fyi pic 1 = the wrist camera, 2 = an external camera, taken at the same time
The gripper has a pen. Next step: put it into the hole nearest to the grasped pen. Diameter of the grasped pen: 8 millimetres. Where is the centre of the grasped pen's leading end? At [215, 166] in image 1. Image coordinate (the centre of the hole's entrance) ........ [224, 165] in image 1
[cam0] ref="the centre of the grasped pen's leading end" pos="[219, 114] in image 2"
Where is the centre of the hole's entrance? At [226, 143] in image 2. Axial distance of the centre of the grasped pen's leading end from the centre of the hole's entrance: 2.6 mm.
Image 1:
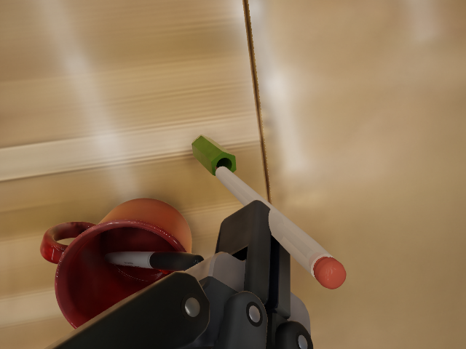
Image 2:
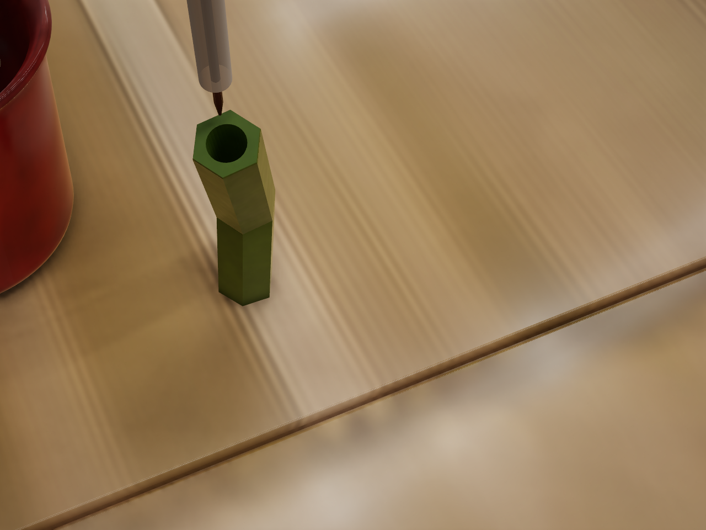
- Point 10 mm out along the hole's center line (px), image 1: [230, 170]
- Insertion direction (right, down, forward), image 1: [-0.39, -0.33, 0.86]
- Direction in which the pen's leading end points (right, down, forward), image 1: [-0.29, -0.25, 0.92]
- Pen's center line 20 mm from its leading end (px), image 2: [214, 68]
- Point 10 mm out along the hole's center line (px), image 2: [221, 127]
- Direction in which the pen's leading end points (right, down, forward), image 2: [-0.05, 0.40, 0.91]
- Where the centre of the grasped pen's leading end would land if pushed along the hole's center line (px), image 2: [221, 118]
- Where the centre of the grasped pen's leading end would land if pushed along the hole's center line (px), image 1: [213, 165]
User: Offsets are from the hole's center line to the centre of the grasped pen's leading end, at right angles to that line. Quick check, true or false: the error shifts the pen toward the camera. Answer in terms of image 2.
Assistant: False
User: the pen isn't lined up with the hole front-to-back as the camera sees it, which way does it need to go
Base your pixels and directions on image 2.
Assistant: forward, toward the camera
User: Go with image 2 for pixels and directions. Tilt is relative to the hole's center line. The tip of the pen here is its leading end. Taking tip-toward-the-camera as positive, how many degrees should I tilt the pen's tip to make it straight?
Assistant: -6 degrees
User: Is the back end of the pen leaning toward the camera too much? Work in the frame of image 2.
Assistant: No
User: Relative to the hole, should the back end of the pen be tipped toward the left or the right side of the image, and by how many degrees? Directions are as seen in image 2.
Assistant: Toward the left side, 6 degrees
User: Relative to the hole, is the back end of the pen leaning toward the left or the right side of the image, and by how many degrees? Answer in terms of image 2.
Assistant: Toward the right side, 6 degrees
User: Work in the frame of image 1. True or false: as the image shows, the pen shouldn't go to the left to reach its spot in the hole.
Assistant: True
